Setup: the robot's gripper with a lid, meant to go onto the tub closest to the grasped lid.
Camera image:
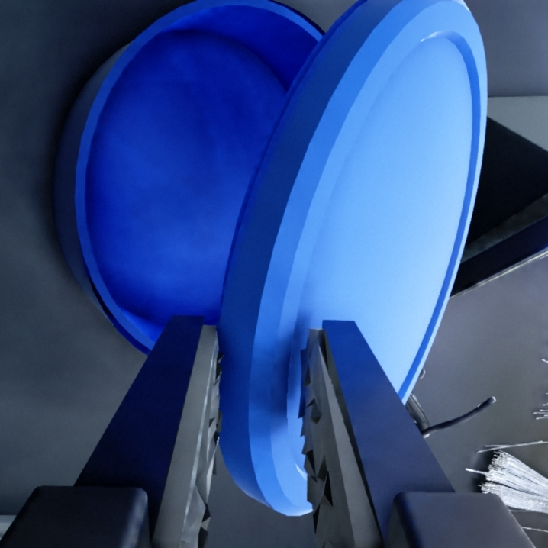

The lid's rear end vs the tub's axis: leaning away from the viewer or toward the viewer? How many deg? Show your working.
If it were straight, the lid would be seen about 52° from end-on
It's seen about 69° from end-on
Its rear end leans 69 - 52 = 17° away from the viewer, so its leading end points toward the viewer
Final answer: 17° away
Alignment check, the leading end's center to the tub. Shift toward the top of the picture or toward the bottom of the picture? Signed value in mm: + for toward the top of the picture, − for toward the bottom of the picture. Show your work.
Leading end at [364, 259], tub at [253, 197]
Gap along the axis ≈ 39.3 mm
Pushed straight on, it lands at [244, 227]
Its miss has a component of 30.7 px toward the bottom of the picture
Scale that way ≈ 4.0 px/mm
Offset = 30.7 / 4.0 = 7.7 mm
Final answer: 7.7
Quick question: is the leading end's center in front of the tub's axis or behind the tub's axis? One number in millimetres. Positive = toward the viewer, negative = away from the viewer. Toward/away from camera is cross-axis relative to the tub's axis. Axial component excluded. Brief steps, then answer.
Leading end at [364, 259], tub at [253, 197]
Gap along the axis ≈ 39.3 mm
Pushed straight on, it lands at [244, 227]
Its miss has a component of 1.7 px toward the viewer
Scale that way ≈ 3.08 px/mm
Offset = 1.7 / 3.08 = 0.6 mm
Final answer: 0.6
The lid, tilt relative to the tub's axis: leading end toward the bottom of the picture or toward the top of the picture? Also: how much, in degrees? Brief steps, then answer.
Leading end at [364, 259]
10 mm back along its center line: [411, 272]
If it were straight, that would be at [405, 270]
The difference has a component of 1.1 px toward the bottom of the picture
At about 5.27 px/mm, that's 1.1 / 5.27 = 0.2 mm
Its rear end leans asin(0.2 / 10) = 1° that way, so its leading end points toward the top of the picture
Final answer: 1° up
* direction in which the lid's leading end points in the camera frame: [-0.83, -0.28, 0.47]
